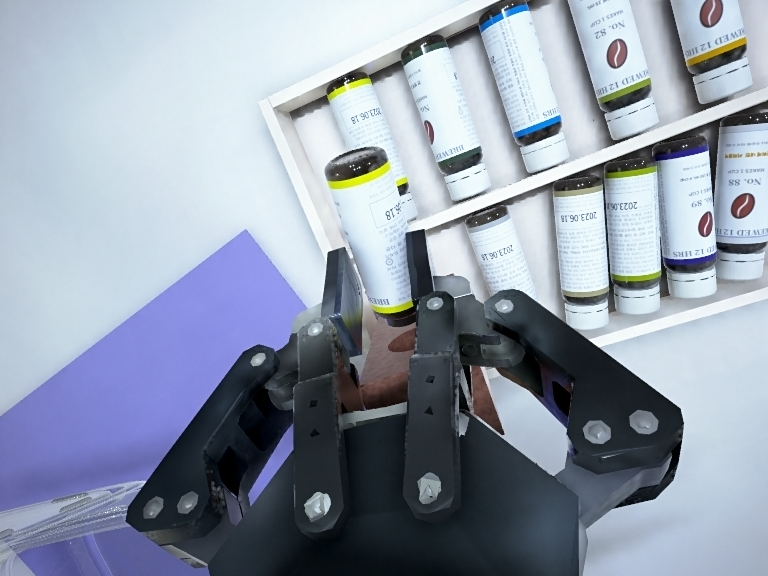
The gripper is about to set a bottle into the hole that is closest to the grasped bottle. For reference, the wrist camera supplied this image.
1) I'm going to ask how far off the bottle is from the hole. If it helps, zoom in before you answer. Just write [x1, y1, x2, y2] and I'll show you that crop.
[170, 50, 500, 380]
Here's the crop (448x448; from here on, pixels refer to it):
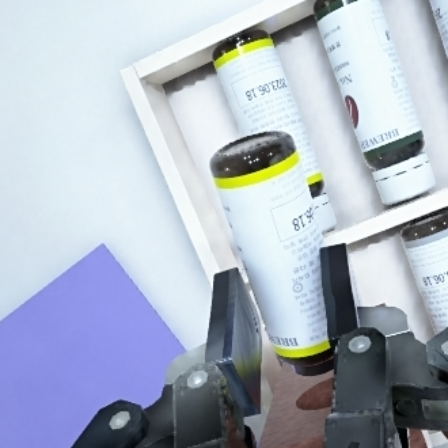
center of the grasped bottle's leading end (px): [318, 360]
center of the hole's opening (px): [336, 389]
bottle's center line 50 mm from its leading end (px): [270, 210]
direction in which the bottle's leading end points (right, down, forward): [0.28, 0.84, 0.46]
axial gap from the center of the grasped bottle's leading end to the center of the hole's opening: 0.0087 m
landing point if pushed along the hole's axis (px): [328, 386]
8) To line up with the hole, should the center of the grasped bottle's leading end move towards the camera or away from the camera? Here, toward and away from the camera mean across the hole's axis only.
towards
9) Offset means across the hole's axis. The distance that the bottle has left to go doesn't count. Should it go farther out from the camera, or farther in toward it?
Farther in toward the camera, 5.9 mm.
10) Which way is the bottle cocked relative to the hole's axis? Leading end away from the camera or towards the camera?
away
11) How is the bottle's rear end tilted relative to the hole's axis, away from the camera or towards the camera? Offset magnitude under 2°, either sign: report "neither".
towards
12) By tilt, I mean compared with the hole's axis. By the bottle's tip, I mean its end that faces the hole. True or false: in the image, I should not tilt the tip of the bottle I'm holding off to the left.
True
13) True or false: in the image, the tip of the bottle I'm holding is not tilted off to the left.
False
